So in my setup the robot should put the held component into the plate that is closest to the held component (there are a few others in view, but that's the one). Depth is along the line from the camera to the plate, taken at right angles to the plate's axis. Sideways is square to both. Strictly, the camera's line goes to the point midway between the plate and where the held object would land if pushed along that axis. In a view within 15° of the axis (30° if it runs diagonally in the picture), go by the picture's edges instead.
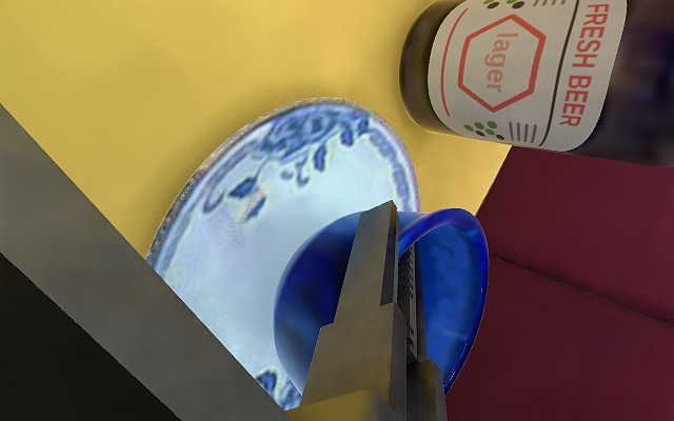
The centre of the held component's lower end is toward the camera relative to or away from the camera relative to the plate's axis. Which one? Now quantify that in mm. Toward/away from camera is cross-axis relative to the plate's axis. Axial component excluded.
Away, 0.9 mm
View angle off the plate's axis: 52 deg
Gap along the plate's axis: 3.0 mm
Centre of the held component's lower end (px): (326, 285)
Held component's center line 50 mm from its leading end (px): (417, 334)
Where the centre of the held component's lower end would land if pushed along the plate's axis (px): (321, 282)
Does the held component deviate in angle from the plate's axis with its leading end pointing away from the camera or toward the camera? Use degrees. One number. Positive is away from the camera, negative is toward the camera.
+1
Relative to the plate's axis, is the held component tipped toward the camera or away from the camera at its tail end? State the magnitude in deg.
Toward, 1 deg
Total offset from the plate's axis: 1.5 mm
